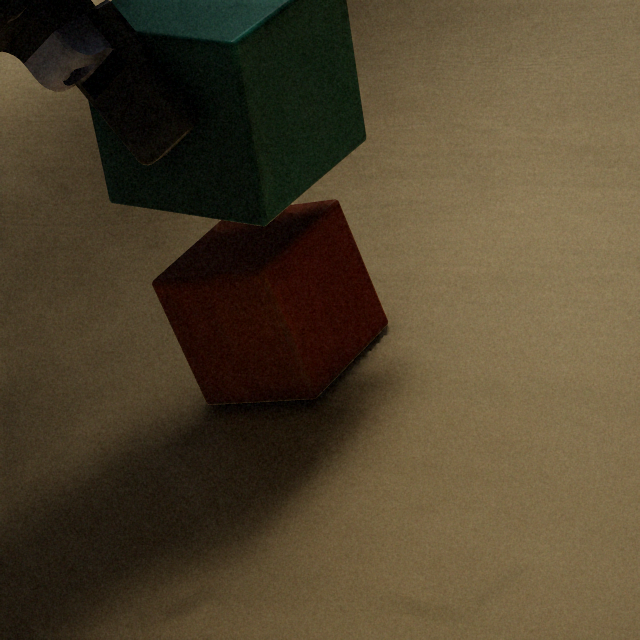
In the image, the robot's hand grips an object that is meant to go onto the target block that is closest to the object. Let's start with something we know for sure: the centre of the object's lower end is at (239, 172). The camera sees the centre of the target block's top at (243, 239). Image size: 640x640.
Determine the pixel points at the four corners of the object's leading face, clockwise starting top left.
(108, 204), (216, 120), (369, 140), (265, 229)

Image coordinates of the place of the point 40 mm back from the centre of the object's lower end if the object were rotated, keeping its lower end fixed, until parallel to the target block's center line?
(179, 34)

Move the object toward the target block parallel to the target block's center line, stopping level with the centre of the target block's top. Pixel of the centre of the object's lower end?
(266, 234)

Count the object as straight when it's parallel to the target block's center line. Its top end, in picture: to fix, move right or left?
left

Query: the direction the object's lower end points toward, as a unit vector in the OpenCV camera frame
[0.15, 0.86, 0.49]

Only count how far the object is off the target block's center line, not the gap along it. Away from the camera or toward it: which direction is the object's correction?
Away from the camera.

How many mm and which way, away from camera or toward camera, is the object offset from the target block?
4 mm toward the camera.

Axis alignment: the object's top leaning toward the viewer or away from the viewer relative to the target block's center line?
Toward

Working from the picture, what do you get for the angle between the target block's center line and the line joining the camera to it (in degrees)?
71.0 degrees

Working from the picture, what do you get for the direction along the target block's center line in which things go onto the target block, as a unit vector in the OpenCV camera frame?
[0.37, 0.85, 0.37]

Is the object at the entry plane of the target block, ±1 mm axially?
No

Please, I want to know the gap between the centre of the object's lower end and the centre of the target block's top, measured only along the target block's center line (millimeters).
19 mm

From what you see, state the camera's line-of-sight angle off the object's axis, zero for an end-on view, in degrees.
64.6 degrees
